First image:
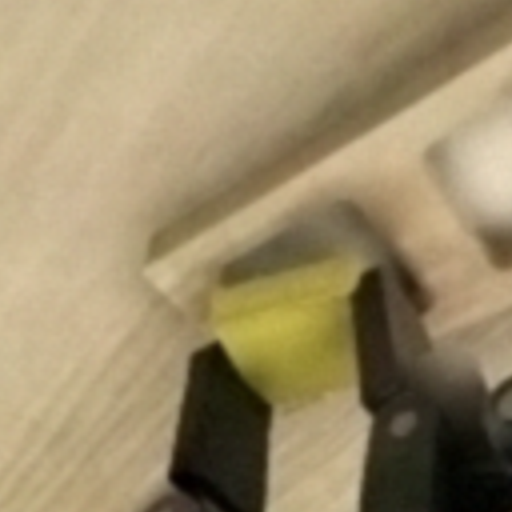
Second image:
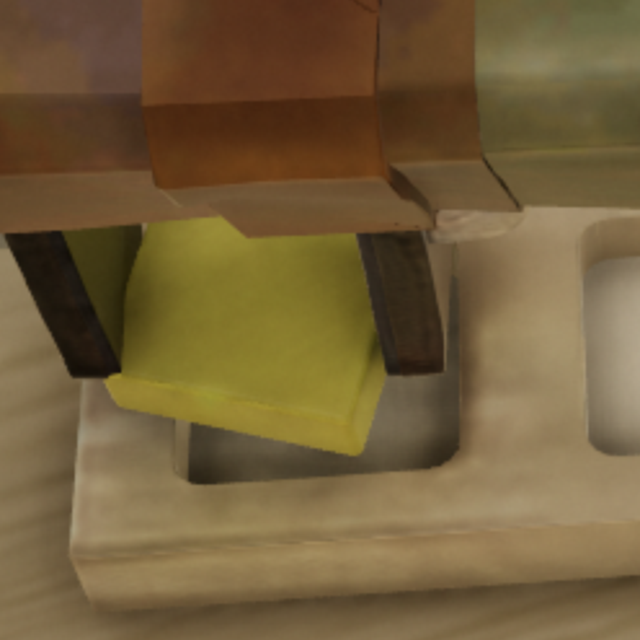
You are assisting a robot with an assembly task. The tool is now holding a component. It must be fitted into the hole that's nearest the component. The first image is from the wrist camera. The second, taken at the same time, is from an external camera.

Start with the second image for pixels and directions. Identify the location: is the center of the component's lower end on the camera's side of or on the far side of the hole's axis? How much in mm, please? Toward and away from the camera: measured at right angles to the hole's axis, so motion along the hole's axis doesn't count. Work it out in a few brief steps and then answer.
The second image: leading end at (272, 326), hole at (318, 353)
The first image: leading end at (305, 315), hole at (324, 291)
Let g be the gap along the axis, d the offset away from the second image's camera, and s the offset to the right in the second image
s ≈ -4.6 mm
In the second image it looks 4.5 mm out along the axis: 0.57 g + 0.82 d + 0.01 s = 4.5
In the first image it looks 5.1 mm out along the axis: 0.61 g - 0.55 d - 0.57 s = 5.1
Solving: g = 5.6 mm, d = 1.7 mm
Answer: 1.7 mm to the far side
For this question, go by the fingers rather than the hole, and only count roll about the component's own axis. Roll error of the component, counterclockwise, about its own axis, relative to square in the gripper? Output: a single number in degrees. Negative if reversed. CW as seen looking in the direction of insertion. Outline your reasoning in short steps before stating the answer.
Across its leading end, its midline runs from (151, 302) to (395, 351)
Square in the fingers, that would run from (145, 329) to (400, 323)
So it's rolled about 14° clockwise
Answer: -14
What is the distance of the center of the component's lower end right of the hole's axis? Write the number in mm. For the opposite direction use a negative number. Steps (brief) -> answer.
Leading end at (272, 326), hole at (318, 353)
Gap along the axis ≈ 5.6 mm
Pushed straight in, it lands at (279, 351)
Its miss has a component of 36.7 px left
Scale that way ≈ 8.05 px/mm
Offset = 36.7 / 8.05 = 4.6 mm
Answer: -4.6
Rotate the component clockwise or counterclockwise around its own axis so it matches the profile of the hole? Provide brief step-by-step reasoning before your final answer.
Across its leading end, its midline runs from (151, 302) to (395, 351)
Matched to the hole, that would run from (145, 336) to (400, 317)
So it's rolled about 17° clockwise
Answer: Counterclockwise
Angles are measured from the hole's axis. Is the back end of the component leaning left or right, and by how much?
Left, 3°
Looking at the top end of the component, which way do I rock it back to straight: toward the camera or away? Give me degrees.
Away from the camera, 8°
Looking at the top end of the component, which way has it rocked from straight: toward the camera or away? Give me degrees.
Toward the camera, 8°
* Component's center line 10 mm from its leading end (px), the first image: (308, 351)
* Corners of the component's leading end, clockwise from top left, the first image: (210, 289), (358, 248), (392, 340), (259, 373)
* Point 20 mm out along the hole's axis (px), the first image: (326, 352)
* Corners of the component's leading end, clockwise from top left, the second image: (187, 198), (427, 246), (362, 460), (114, 408)
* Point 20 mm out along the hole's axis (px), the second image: (294, 260)
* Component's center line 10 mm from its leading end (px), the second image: (257, 290)
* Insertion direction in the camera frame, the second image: [0.04, 0.54, 0.84]
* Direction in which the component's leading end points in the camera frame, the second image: [0.05, 0.40, 0.91]
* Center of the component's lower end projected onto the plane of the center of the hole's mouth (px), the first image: (305, 299)
